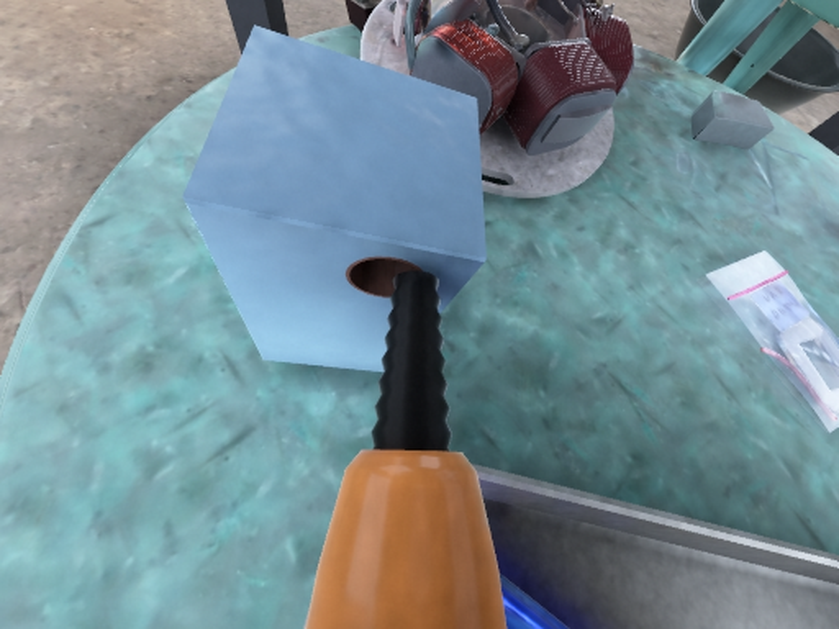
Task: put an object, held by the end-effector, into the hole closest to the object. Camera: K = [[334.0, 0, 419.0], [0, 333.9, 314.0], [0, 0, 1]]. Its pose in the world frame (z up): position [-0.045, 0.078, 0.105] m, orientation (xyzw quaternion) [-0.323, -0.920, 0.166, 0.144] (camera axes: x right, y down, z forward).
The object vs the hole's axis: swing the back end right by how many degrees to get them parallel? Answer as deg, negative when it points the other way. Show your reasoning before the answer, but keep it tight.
Leading end at [416, 279]
30 mm back along its center line: [409, 513]
If it were straight, that would be at [406, 514]
The difference has a component of 3.1 px right
At about 8.94 px/mm, that's 3.1 / 8.94 = 0.3 mm
Its back end leans asin(0.3 / 30) = 1° that way, so its leading end points left
Answer: -1
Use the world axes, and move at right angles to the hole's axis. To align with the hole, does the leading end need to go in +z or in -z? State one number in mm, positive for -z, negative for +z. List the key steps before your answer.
Move right ≈ -4.4 mm, along [-0.74, 0.67, 0.08]
Move away from the camera ≈ 2.6 mm, along [-0.06, 0.05, -1.00]
z: -4.4 × 0.08 + 2.6 × -1.0 = -3.0 mm
Answer: 3.0
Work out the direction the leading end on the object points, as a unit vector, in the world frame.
[-0.67, -0.75, 0.01]
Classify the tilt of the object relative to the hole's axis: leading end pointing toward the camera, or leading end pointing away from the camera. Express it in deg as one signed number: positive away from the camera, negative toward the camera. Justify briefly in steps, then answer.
Leading end at [416, 279]
30 mm back along its center line: [409, 513]
If it were straight, that would be at [406, 514]
The difference has a component of 0.6 px away from the camera
At about 1.33 px/mm, that's 0.6 / 1.33 = 0.5 mm
Its back end leans asin(0.5 / 30) = 1° that way, so its leading end points toward the camera
Answer: -1
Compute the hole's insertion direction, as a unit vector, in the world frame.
[-0.68, -0.74, 0.00]
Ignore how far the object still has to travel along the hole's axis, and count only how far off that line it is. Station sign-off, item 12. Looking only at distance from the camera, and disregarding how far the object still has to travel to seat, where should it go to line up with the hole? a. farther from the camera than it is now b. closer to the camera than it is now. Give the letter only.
a
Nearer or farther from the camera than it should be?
nearer
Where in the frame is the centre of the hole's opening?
[386, 279]
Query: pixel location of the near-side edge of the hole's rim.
[386, 258]
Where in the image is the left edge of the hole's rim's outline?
[349, 276]
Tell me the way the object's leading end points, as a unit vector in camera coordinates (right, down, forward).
[0.02, -0.92, 0.39]
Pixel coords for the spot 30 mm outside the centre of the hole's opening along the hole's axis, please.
[368, 499]
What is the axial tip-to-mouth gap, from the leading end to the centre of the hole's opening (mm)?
1.1 mm
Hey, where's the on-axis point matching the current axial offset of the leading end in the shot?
[386, 285]
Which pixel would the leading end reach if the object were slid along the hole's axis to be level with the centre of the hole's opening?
[416, 272]
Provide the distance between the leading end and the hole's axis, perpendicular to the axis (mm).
5.1 mm
